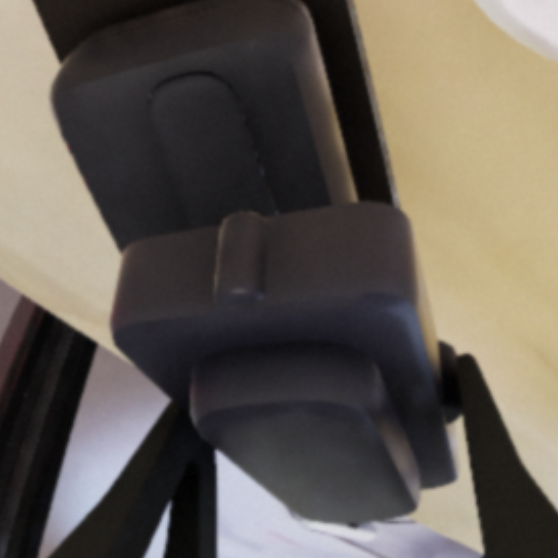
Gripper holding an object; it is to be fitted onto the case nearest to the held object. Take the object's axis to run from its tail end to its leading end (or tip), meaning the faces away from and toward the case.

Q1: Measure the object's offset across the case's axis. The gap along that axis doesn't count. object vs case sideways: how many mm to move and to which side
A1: 22 mm, left
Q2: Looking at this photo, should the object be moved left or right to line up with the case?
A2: It should be moved left.
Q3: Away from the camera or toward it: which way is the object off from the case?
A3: toward
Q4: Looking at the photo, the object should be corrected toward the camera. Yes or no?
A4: No
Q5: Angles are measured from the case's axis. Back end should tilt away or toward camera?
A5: toward
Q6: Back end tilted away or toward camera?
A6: away
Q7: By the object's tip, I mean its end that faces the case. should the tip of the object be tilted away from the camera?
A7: yes
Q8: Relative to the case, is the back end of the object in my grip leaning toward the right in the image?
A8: Yes
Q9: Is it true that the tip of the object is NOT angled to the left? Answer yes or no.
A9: no
